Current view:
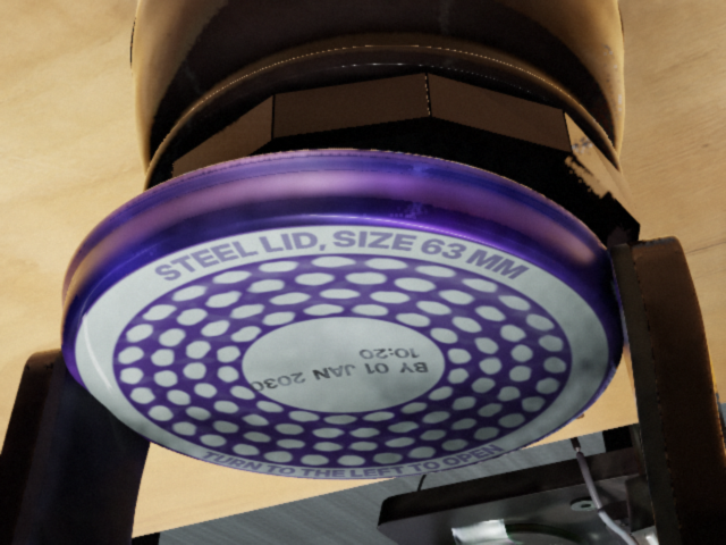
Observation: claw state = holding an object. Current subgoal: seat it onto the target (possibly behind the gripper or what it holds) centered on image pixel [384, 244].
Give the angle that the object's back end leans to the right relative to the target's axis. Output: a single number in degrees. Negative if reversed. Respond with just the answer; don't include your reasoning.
-1
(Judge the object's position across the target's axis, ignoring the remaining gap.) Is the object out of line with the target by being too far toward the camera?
No
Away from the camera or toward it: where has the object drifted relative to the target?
Away from it
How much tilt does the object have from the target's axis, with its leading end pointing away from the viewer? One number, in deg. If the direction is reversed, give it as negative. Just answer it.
-1
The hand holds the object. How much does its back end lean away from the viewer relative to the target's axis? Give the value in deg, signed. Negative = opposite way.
1
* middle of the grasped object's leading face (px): x=344, y=329
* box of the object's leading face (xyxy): [62, 144, 622, 439]
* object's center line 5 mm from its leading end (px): x=343, y=365
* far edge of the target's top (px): x=383, y=361
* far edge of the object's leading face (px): x=351, y=439
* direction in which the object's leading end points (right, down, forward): [0.00, -0.83, 0.56]
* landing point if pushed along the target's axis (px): x=343, y=259
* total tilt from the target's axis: 1°
